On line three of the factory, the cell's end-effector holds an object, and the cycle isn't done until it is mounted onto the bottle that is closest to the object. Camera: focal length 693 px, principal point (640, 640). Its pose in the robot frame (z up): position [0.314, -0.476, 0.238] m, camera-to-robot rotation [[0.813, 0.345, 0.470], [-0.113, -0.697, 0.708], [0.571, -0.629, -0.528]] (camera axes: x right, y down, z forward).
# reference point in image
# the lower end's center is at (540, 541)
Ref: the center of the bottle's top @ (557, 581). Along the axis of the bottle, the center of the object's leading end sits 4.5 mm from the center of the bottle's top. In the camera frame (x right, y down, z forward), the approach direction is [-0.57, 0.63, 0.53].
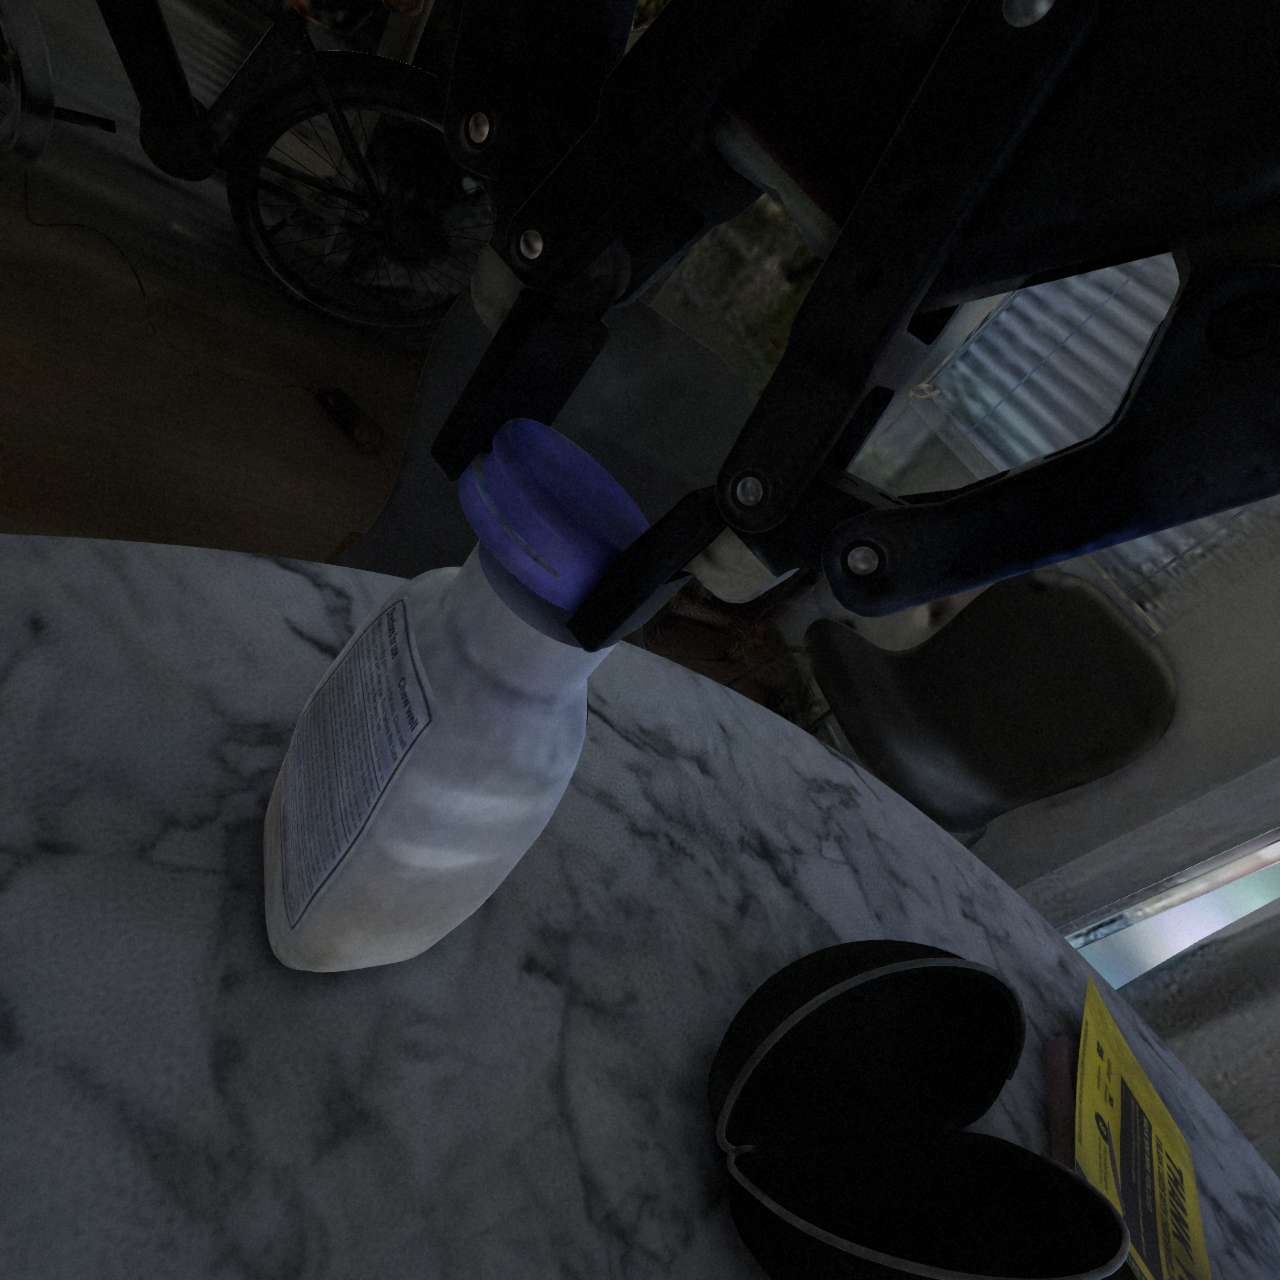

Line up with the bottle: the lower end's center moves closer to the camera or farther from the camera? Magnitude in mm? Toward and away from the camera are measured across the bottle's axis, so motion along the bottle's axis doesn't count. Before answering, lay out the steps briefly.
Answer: Lower end at (540, 541), bottle at (557, 581)
Gap along the axis ≈ 4.5 mm
Pushed straight on, it lands at (529, 557)
Its miss has a component of 2.8 px farther from the camera
Scale that way ≈ 2.64 px/mm
Offset = 2.8 / 2.64 = 1.1 mm
=> Closer, 1.1 mm
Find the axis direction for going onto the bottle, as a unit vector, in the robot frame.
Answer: [0.00, 0.00, -1.00]
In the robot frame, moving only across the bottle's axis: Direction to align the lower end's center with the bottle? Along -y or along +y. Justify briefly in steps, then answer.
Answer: Move right ≈ 7.4 mm, along [0.93, -0.37, 0.00]
Move farther from the camera ≈ -1.1 mm, along [0.37, 0.93, 0.00]
y: 7.4 × -0.37 + -1.1 × 0.93 = -3.8 mm
=> -y
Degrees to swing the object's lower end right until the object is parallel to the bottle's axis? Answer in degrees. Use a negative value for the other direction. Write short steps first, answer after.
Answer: Lower end at (540, 541)
10 mm back along its center line: (572, 506)
If it were straight, that would be at (565, 505)
The difference has a component of 6.2 px right
At about 5.29 px/mm, that's 6.2 / 5.29 = 1.2 mm
Its top leans asin(1.2 / 10) = 7° that way, so its lower end points left
=> 7
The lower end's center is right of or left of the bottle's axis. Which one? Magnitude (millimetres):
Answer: Left, 7.4 mm
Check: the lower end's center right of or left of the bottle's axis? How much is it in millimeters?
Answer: Left, 7.4 mm
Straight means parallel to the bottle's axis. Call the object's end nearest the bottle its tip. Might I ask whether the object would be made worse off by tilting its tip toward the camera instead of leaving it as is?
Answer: Yes
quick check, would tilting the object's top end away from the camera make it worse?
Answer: yes
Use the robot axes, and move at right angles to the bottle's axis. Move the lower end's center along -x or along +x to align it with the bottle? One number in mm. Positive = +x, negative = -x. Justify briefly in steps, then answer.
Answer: Move right ≈ 7.4 mm, along [0.93, -0.37, 0.00]
Move farther from the camera ≈ -1.1 mm, along [0.37, 0.93, 0.00]
x: 7.4 × 0.93 + -1.1 × 0.37 = 6.5 mm
=> 6.5
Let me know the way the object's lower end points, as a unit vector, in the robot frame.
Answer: [-0.16, -0.09, -0.98]
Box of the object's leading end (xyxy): [456, 469, 612, 617]
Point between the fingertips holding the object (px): (533, 549)
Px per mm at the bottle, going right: 5.0
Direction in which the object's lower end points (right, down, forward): [-0.68, 0.62, 0.38]
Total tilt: 11°
